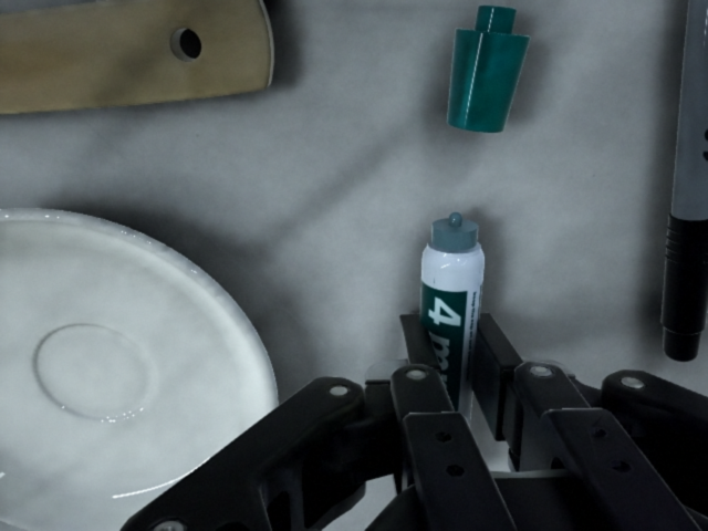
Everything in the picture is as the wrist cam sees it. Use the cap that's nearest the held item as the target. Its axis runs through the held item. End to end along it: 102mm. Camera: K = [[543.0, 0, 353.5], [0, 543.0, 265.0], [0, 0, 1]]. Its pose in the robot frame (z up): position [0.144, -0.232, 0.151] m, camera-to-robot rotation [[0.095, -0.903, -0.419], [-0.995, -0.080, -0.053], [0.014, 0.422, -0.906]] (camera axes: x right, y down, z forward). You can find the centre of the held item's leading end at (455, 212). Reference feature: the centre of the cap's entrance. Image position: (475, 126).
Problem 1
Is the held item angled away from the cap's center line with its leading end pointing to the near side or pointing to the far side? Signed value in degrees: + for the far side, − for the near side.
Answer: 1
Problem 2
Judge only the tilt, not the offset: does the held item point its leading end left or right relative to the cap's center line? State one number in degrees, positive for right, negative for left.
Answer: -7
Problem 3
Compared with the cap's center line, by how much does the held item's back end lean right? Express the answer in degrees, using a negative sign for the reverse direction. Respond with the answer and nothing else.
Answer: 7
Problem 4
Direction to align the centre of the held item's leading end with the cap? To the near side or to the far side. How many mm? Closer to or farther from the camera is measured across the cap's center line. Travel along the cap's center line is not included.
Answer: far side, 2 mm
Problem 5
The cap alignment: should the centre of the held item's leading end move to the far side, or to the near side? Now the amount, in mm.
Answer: far side, 2 mm
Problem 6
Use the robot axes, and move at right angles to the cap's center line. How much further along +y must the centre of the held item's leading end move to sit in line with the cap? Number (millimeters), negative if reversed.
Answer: -1
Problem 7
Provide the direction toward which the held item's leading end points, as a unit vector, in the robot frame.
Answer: [0.99, 0.11, -0.04]
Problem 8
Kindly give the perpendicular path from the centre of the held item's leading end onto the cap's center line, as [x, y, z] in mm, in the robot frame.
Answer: [0.0, -1.2, -1.4]
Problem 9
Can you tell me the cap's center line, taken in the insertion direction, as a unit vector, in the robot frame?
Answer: [1.00, 0.00, 0.00]
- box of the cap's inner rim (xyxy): [449, 121, 501, 132]
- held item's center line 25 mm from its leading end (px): (450, 294)
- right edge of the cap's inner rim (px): (501, 130)
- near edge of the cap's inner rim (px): (474, 131)
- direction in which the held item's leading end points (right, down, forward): [-0.01, -0.92, -0.39]
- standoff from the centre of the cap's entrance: 23 mm
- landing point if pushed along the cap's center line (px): (471, 127)
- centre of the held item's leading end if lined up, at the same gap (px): (459, 210)
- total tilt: 7°
